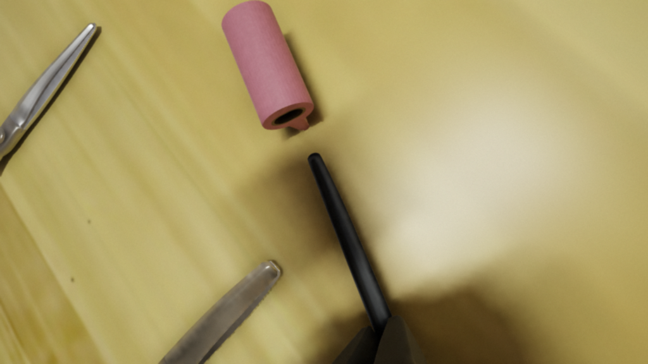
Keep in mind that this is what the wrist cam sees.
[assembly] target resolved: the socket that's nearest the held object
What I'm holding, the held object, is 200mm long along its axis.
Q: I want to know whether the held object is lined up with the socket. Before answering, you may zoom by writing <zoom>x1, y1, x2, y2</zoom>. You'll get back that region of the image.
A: <zoom>210, 60, 410, 260</zoom>
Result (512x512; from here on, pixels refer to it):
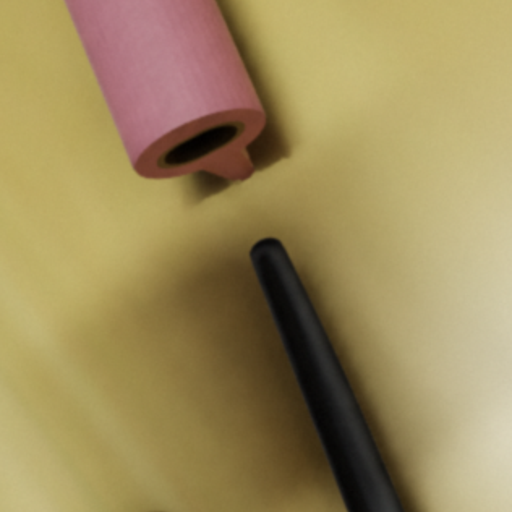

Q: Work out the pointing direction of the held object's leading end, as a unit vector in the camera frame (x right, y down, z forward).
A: [-0.37, -0.91, 0.16]

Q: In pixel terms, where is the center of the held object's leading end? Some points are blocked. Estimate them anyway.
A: [261, 240]

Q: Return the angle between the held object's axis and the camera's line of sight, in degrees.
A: 75.9 degrees

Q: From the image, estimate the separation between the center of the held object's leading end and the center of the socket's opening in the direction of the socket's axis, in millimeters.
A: 14 mm

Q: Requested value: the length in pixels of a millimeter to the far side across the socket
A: 2.8

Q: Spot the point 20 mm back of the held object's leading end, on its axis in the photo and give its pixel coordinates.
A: [322, 389]

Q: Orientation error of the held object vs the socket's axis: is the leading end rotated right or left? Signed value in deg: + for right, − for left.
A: 1.0

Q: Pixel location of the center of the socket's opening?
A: [201, 145]

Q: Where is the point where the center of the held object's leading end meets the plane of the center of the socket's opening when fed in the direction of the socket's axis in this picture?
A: [218, 139]

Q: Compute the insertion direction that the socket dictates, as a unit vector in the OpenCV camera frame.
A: [-0.39, -0.91, 0.15]
